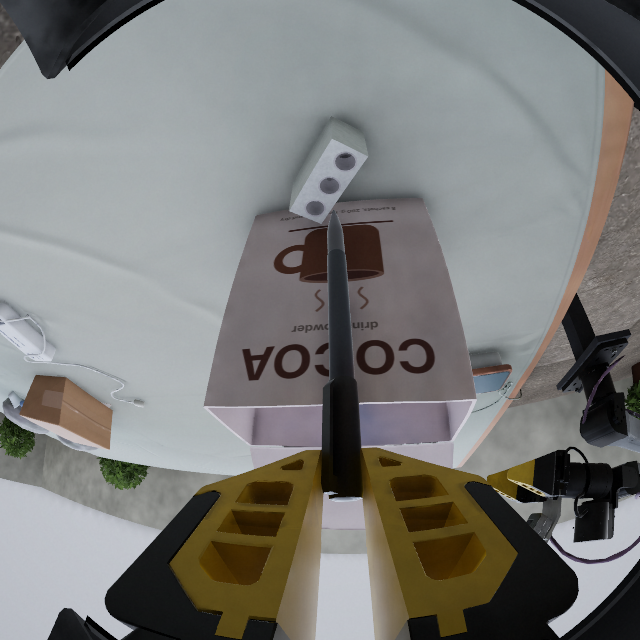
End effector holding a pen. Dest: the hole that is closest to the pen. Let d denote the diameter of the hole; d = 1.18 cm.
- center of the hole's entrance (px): (329, 186)
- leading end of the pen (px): (333, 210)
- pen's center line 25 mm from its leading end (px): (335, 235)
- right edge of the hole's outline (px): (339, 186)
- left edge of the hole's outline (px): (319, 186)
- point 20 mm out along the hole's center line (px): (329, 204)
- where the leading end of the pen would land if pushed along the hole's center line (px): (333, 189)

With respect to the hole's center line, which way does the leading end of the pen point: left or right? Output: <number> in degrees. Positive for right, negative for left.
-1

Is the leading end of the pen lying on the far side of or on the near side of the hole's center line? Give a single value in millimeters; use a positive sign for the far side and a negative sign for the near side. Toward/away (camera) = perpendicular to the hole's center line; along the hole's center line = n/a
+3

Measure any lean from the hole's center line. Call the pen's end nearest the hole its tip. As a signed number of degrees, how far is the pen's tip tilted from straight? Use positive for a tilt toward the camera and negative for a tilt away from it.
-5°

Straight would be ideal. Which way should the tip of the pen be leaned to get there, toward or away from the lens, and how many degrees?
Toward the lens, 5°

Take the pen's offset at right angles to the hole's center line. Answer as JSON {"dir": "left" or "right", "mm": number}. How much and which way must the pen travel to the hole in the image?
{"dir": "left", "mm": 2}

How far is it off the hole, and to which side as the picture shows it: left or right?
2 mm to the right
